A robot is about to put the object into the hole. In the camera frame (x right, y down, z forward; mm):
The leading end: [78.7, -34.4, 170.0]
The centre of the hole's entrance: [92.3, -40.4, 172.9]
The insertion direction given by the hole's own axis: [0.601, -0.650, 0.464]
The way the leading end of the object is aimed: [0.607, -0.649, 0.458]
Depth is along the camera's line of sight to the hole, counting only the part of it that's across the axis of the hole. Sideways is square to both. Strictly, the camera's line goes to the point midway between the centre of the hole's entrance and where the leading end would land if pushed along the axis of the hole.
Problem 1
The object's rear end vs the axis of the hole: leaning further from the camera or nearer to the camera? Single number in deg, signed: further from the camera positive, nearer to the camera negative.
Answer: 0
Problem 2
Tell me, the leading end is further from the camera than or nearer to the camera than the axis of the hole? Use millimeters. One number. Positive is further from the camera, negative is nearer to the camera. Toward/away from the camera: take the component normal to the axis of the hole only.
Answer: 1.7
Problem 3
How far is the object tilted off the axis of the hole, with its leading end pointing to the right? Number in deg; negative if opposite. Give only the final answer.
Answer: 0
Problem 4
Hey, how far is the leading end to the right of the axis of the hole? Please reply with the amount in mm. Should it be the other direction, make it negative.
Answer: -6.8
